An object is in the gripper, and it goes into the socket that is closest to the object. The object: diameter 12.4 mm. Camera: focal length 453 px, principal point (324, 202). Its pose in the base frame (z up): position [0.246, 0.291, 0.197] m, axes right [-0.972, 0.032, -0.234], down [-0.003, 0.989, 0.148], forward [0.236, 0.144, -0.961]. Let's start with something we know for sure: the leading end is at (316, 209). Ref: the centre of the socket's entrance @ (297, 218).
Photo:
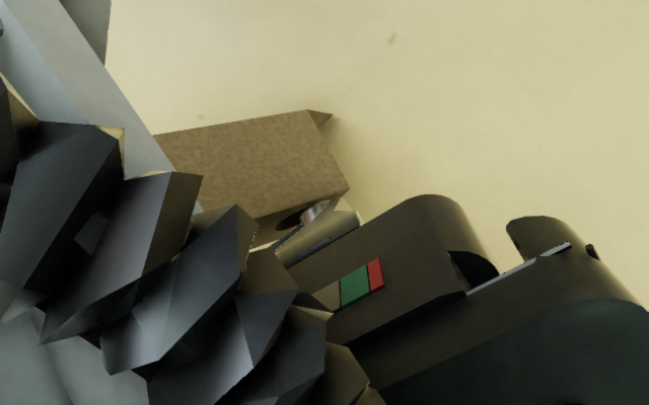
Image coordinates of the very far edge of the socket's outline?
(300, 223)

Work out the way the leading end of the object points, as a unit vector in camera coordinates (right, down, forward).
[-0.44, -0.85, 0.27]

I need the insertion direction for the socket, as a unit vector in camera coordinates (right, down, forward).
[-0.45, -0.86, 0.24]

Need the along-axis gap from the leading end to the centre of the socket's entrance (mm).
0.9 mm

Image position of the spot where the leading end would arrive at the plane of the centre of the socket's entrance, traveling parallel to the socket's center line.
(314, 207)

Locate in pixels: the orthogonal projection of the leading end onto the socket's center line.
(298, 220)

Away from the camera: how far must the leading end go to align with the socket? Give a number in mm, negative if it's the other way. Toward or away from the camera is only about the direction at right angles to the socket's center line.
3.2

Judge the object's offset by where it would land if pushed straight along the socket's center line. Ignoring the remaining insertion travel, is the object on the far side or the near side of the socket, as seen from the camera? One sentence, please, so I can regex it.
It is on the near side.

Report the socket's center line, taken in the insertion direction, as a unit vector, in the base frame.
[0.50, -0.83, -0.25]

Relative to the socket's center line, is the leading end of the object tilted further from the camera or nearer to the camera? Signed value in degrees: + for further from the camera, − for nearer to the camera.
2

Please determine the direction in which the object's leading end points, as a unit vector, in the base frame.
[0.50, -0.82, -0.28]
